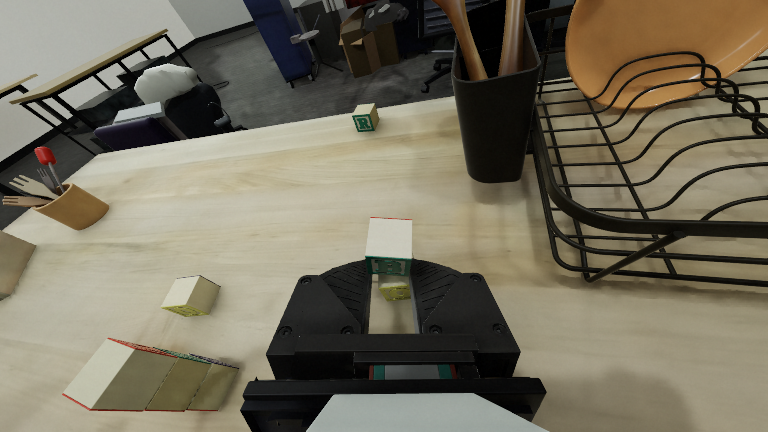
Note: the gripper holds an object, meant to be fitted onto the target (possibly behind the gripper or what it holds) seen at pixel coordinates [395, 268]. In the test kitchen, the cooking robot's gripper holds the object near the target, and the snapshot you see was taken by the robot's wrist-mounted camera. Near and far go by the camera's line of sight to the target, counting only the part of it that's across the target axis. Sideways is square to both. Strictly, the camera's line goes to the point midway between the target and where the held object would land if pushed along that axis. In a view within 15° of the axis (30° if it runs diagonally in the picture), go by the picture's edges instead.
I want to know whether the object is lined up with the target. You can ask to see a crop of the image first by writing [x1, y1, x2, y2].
[330, 220, 430, 320]
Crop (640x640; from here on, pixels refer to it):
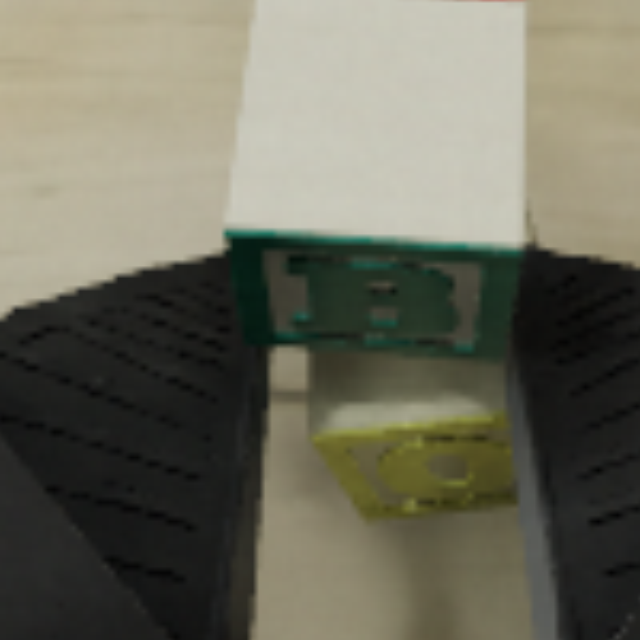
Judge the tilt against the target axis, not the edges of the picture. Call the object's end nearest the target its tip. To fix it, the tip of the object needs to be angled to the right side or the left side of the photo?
It needs to be angled to the right side.
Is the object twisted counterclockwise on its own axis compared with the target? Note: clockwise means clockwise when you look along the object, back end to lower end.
no
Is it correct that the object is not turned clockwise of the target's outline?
No
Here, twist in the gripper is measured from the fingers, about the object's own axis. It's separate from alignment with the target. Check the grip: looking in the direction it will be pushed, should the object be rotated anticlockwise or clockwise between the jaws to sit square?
It should be rotated anticlockwise between the jaws.
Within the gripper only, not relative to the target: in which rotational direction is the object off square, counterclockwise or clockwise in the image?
Clockwise
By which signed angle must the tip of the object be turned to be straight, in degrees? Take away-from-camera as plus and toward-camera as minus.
-8.9°
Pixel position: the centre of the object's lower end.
(382, 231)
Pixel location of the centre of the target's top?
(419, 312)
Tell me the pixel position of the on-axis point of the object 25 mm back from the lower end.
(382, 128)
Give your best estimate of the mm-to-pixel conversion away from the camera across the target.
7.1
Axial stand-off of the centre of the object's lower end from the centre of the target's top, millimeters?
20.3 mm
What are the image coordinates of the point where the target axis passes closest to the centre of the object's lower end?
(384, 234)
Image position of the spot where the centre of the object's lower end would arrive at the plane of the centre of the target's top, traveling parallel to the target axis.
(417, 309)
